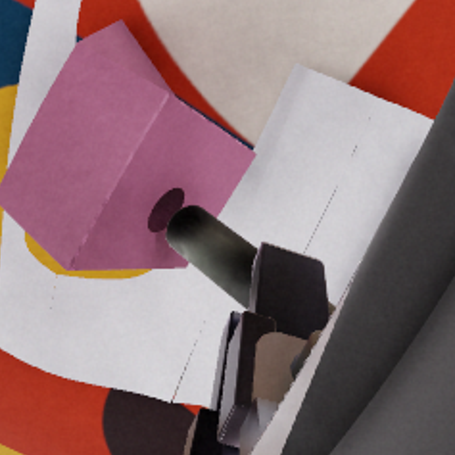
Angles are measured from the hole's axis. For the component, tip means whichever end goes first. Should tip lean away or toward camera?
toward

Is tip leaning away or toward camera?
away
